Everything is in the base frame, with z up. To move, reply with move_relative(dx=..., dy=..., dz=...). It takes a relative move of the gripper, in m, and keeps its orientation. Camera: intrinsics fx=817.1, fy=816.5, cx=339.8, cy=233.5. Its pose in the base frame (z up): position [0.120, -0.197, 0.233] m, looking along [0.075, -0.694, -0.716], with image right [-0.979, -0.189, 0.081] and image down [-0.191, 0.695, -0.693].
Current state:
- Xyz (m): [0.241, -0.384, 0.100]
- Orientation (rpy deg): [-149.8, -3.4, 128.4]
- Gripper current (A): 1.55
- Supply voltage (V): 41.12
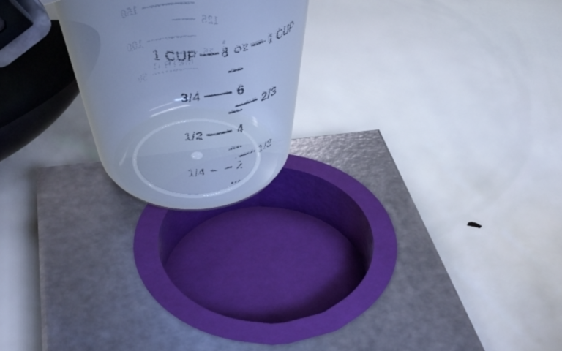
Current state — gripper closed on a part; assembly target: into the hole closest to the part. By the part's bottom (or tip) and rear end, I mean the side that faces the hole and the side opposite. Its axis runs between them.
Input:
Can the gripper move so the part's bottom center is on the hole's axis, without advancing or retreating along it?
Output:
move_relative(dx=-0.034, dy=0.029, dz=0.000)

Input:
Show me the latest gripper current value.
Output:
1.55 A

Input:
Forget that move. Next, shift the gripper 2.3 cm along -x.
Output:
move_relative(dx=-0.023, dy=0.000, dz=0.000)
